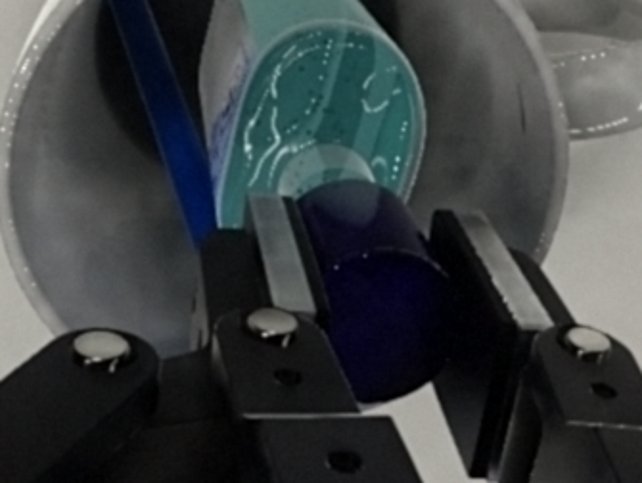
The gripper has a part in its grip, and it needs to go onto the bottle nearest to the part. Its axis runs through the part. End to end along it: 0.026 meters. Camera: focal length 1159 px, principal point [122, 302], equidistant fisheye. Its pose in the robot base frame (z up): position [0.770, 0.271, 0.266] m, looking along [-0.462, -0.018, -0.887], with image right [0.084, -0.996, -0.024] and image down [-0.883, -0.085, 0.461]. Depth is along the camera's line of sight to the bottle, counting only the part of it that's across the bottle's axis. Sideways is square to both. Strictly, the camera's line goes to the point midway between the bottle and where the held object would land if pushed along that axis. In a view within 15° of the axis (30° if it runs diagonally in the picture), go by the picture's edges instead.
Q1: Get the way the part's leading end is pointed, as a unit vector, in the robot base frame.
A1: [-0.01, 0.01, -1.00]

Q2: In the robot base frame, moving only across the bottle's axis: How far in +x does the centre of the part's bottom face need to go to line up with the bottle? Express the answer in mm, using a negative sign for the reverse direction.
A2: +3.9

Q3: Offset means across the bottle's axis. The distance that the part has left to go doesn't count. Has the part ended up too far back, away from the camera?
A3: Yes

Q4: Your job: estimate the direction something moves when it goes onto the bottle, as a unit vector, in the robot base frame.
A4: [0.00, 0.00, -1.00]

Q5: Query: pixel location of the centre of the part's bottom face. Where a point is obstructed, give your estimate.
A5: [345, 247]

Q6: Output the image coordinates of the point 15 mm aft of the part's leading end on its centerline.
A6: [362, 292]

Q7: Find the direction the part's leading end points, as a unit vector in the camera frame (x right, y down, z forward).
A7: [0.01, -0.46, 0.89]

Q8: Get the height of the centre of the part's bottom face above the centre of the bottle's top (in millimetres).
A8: 12.5 mm

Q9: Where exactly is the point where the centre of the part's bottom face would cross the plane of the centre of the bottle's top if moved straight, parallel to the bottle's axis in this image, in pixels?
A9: [333, 214]
